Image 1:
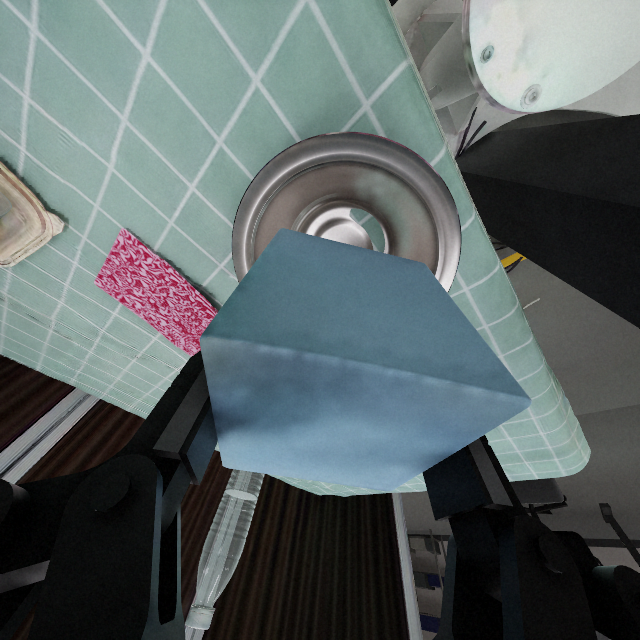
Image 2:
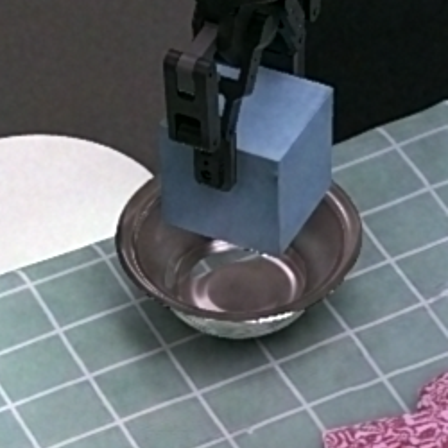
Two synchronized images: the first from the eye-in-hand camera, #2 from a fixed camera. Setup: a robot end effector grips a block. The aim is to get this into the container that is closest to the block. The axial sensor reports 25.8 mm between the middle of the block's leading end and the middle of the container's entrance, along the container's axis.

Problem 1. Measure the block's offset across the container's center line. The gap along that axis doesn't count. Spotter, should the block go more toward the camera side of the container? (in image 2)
No
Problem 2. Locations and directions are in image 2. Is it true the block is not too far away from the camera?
Yes
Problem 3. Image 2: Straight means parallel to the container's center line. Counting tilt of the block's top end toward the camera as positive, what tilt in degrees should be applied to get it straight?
3°
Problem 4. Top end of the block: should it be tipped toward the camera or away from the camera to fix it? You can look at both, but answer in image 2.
toward
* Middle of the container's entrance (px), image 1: (339, 277)
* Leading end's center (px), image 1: (335, 308)
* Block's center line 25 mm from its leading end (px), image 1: (334, 340)
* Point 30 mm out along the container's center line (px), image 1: (336, 304)
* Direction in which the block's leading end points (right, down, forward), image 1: [0.06, -0.62, 0.78]
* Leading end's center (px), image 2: (247, 203)
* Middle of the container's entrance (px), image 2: (238, 234)
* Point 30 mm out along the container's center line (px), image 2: (237, 195)
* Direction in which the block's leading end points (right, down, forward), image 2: [0.08, 0.72, 0.69]
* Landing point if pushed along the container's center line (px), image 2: (247, 237)
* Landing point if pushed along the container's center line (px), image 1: (337, 285)
